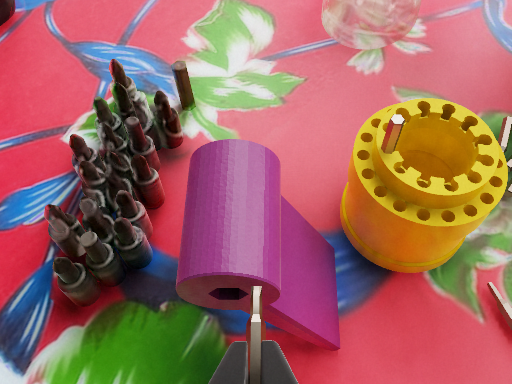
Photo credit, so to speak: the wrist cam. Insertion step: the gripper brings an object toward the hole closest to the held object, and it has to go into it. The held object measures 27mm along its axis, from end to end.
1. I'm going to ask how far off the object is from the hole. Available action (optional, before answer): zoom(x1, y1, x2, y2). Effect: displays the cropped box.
zoom(180, 184, 380, 384)
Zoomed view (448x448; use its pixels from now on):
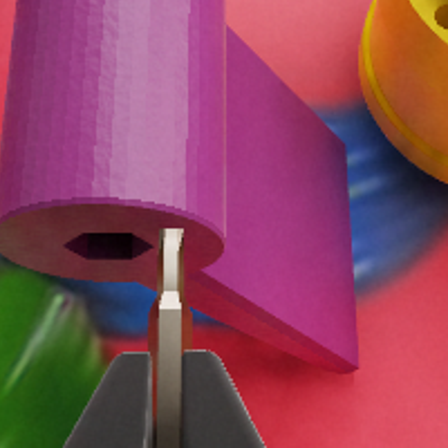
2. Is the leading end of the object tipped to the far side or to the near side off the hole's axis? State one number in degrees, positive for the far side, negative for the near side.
-1.2
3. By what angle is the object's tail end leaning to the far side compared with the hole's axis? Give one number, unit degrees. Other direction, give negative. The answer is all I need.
1.2
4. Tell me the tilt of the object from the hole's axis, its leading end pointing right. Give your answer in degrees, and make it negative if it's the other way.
-0.7
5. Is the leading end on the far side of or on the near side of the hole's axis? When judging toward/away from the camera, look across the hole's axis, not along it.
near side
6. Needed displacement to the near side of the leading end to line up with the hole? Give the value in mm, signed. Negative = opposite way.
-7.8
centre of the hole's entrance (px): (108, 246)
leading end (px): (171, 229)
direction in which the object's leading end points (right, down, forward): [0.01, -0.87, 0.49]
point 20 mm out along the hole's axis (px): (98, 432)
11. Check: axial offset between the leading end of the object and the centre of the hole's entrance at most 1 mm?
yes
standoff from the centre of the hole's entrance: 0.6 mm
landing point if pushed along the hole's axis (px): (171, 224)
